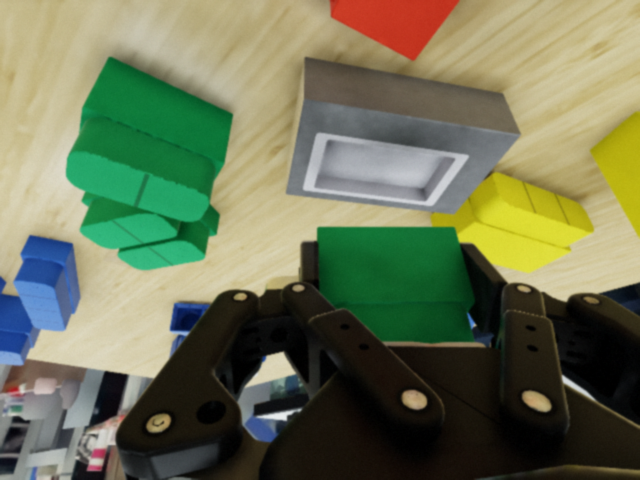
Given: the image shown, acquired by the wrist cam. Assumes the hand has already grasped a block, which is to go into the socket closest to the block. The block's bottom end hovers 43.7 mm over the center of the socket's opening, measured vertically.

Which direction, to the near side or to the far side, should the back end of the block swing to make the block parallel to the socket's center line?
far side
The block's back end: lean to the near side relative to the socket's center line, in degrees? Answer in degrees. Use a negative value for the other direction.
4
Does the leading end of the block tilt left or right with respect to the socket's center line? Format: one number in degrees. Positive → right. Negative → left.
-1
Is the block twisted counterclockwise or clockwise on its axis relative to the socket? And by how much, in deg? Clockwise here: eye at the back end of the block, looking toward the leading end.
counterclockwise, 10°
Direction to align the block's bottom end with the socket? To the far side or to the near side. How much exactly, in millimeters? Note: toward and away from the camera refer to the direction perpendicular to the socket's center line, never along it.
near side, 3 mm
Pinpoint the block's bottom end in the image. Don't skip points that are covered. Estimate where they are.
[381, 246]
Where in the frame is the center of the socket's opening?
[381, 173]
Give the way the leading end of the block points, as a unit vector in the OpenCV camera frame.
[-0.01, -0.80, 0.60]
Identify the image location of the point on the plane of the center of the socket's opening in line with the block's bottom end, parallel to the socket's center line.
[373, 178]
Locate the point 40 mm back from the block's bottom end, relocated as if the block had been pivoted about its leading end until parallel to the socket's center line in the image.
[390, 326]
